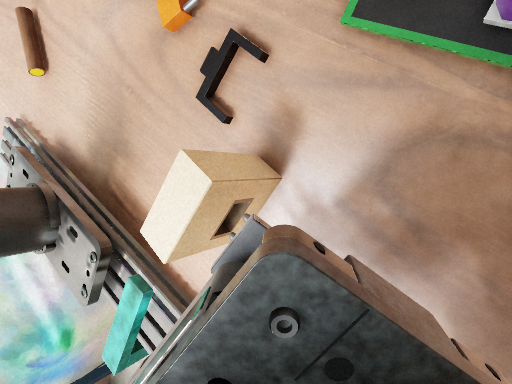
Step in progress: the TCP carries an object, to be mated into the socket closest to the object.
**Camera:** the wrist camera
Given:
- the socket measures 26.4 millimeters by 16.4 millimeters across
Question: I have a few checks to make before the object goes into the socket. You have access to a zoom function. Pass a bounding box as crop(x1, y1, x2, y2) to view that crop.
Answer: crop(170, 160, 270, 260)
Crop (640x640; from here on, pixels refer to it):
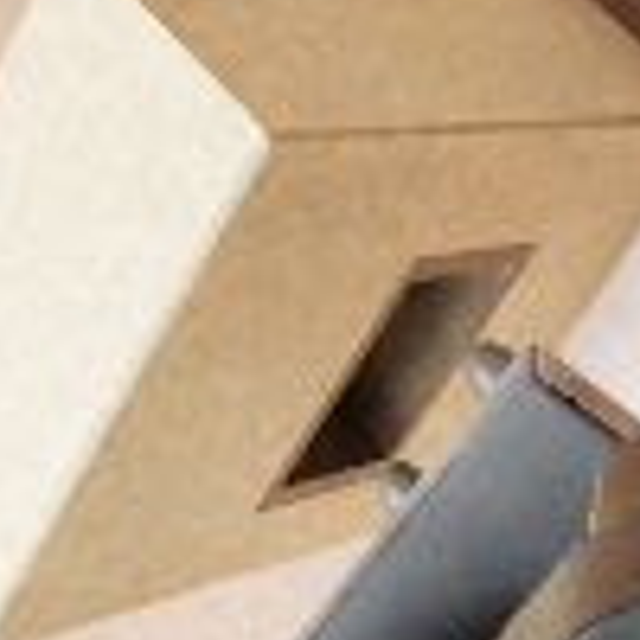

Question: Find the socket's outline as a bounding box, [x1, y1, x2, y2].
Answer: [279, 265, 516, 489]

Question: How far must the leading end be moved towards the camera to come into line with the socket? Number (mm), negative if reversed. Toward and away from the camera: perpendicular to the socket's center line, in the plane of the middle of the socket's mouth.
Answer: -9.3

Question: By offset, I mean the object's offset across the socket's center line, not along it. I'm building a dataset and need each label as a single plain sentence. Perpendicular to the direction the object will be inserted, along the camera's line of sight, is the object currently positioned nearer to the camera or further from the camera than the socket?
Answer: It is positioned nearer to the camera.

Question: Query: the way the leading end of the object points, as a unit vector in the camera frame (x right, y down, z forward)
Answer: [-0.65, -0.63, 0.43]

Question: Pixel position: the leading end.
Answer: x=432, y=413

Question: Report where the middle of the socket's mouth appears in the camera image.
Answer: x=398, y=376

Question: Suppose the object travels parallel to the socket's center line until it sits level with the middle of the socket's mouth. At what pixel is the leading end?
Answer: x=371, y=348

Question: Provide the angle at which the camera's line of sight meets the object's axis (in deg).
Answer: 66.6

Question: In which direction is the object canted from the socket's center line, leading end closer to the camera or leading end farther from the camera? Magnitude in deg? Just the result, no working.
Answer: 2.1 degrees farther

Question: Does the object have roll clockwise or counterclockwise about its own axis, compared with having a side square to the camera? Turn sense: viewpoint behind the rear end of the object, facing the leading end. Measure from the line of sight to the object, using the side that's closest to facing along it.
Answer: counterclockwise

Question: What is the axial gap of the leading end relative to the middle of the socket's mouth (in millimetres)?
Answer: 8.8
